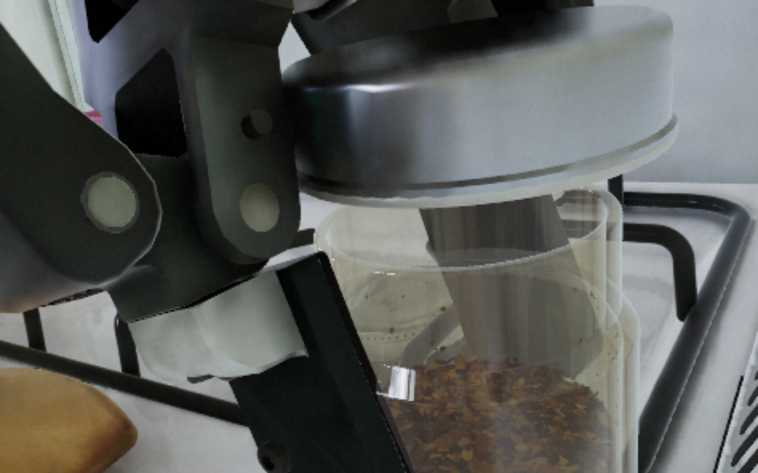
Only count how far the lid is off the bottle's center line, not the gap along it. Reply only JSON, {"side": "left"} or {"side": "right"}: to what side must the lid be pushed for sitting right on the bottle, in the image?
{"side": "left"}
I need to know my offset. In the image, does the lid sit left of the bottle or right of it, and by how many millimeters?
Right of it, 2 mm
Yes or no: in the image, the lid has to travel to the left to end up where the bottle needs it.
Yes
